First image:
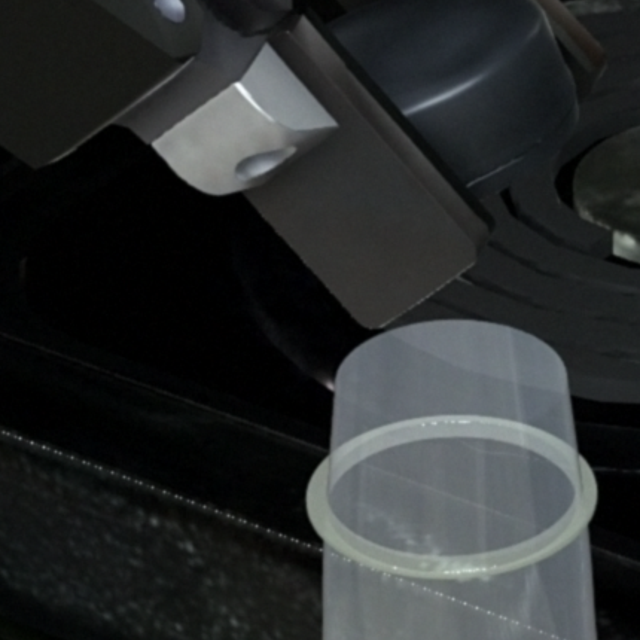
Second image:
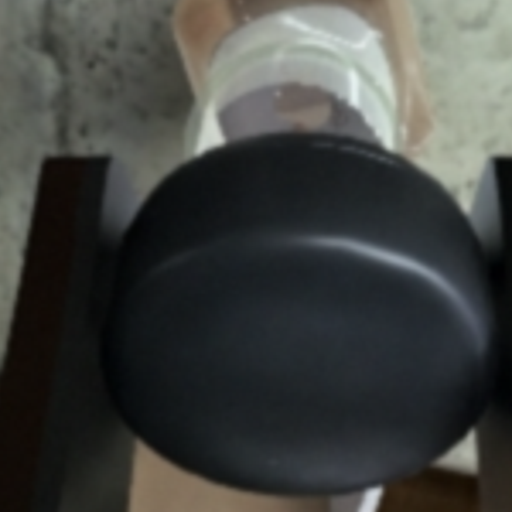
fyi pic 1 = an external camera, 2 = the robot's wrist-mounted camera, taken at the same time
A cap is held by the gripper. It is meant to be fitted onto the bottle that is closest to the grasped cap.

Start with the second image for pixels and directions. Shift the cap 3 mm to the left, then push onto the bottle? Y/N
No. Swing the cap's rear end 17° nearer to the camera, pivoting on its leading end. Then make that move, and slide it straight on.
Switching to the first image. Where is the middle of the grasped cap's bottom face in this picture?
[433, 157]
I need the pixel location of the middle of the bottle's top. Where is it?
[451, 376]
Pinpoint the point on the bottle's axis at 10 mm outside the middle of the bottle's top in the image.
[448, 312]
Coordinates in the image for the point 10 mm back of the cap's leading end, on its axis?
[409, 88]
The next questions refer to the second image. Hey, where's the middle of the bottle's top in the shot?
[291, 182]
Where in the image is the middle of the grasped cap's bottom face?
[304, 279]
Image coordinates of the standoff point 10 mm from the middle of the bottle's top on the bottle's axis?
[288, 203]
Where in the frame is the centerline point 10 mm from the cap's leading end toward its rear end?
[301, 345]
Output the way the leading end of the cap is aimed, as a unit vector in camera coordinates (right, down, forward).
[-0.01, -0.60, 0.80]
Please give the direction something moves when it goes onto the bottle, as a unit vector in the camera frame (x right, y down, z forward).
[-0.02, -0.33, 0.94]
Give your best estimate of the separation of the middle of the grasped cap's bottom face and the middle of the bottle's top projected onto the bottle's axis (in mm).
35
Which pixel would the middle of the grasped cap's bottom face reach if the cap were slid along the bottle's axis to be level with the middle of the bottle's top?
[310, 183]
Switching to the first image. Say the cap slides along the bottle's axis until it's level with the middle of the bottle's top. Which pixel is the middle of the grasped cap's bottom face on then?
[441, 387]
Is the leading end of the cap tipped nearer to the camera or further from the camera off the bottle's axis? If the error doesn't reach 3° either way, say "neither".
nearer
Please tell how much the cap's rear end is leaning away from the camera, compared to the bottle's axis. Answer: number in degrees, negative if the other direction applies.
7
